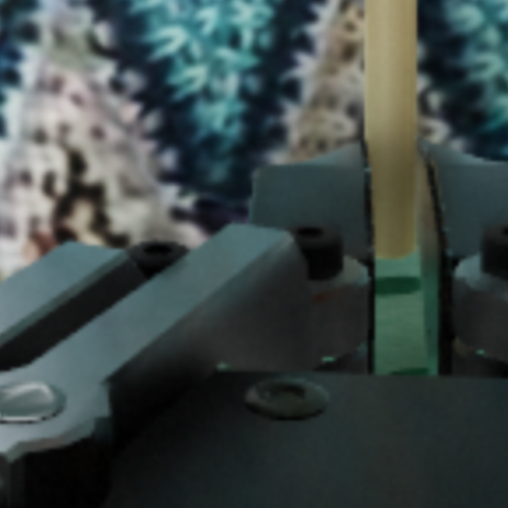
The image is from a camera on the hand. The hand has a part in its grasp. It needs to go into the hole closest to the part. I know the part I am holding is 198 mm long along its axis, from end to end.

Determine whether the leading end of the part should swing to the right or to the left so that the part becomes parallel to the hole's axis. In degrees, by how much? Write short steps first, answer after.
Leading end at (389,255)
20 mm back along its center line: (390,85)
If it were straight, that would be at (376,88)
The difference has a component of 13.9 px to the right
At about 8.37 px/mm, that's 13.9 / 8.37 = 1.7 mm
Its rear end leans asin(1.7 / 20) = 5° that way, so its leading end points to the left
=> Right, 5°
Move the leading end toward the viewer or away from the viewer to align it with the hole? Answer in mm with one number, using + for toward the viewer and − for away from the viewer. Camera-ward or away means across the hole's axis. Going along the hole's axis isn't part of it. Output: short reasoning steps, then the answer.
Leading end at (389,255), hole at (393,285)
Gap along the axis ≈ 4.7 mm
Pushed straight in, it lands at (392,294)
Its miss has a component of 8.6 px toward the viewer
Scale that way ≈ 2.68 px/mm
Offset = 8.6 / 2.68 = 3.2 mm
=> -3.2
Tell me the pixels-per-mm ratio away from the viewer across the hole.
2.6
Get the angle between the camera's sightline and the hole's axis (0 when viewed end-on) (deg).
72°
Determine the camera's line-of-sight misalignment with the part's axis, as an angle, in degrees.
77°
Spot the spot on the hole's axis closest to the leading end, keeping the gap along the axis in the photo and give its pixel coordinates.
(390,247)
